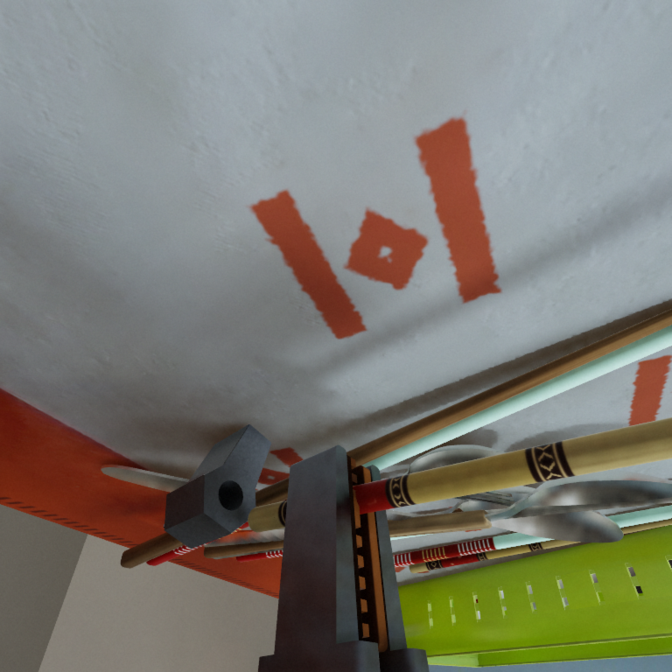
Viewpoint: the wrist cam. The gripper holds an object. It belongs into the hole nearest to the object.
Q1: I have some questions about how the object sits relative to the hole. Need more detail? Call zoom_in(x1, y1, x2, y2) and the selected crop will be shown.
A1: zoom_in(130, 470, 290, 630)
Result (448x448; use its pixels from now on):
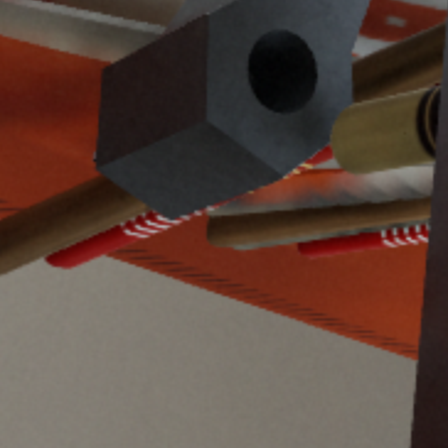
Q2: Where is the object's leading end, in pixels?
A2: (351, 140)
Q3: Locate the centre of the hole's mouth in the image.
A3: (283, 71)
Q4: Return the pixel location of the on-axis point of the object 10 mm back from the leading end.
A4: (422, 126)
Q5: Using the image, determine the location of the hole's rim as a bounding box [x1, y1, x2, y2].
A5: [247, 29, 316, 113]
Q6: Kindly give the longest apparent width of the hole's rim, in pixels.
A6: 84
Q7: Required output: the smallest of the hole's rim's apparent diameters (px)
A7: 68
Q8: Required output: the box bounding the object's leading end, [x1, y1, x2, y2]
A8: [326, 105, 376, 176]
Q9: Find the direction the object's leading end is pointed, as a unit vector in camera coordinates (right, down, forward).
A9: [-0.78, 0.36, 0.52]
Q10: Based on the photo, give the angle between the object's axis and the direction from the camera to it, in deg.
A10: 42
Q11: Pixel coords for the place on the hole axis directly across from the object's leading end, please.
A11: (309, 59)
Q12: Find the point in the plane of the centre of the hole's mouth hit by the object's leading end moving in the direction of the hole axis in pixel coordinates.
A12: (324, 150)
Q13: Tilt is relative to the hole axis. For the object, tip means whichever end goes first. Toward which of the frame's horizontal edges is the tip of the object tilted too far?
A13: Toward the top edge
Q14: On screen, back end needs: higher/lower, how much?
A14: Higher, 7°
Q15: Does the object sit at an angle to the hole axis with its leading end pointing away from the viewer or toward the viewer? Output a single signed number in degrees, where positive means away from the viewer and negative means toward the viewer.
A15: -3
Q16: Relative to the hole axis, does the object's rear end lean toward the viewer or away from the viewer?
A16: away
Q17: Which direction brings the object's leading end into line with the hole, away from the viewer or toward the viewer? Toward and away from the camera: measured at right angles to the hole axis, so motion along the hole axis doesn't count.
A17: toward
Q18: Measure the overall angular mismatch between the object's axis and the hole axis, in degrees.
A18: 7
